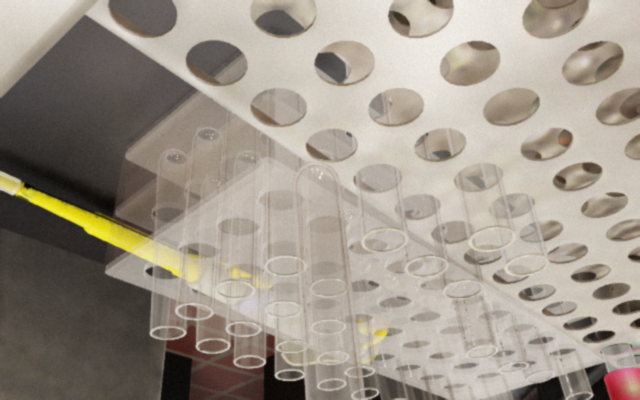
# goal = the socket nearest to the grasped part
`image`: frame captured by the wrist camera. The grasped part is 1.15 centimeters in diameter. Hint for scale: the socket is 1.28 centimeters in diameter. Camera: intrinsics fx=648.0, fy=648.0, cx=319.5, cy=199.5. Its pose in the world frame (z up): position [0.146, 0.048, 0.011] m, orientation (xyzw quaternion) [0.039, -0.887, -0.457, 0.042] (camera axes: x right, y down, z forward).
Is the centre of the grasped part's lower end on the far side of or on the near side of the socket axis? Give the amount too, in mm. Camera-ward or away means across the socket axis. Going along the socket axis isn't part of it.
3 mm to the far side

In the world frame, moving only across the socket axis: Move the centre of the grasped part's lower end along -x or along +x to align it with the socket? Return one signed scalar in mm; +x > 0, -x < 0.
-4

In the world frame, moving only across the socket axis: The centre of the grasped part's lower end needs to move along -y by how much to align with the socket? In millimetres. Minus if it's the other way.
4

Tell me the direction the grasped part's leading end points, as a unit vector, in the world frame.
[0.04, 0.00, -1.00]

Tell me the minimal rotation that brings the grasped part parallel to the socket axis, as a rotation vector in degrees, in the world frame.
[0, 2, 0]

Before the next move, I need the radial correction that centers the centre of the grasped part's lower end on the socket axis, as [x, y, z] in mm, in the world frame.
[-4.0, -3.9, 0.0]

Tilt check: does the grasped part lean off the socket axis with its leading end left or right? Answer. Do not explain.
Left

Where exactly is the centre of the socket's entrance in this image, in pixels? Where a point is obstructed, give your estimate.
[331, 146]

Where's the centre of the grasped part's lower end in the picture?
[314, 166]

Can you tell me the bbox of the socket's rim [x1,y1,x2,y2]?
[305, 128, 357, 162]

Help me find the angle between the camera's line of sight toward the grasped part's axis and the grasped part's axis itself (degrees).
51.9

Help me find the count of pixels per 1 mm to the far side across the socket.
2.6

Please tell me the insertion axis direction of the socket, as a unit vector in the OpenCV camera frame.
[-0.04, -0.81, 0.58]

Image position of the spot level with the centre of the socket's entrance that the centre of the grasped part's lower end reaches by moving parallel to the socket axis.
[313, 155]

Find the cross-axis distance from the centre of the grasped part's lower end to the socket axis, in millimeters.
6
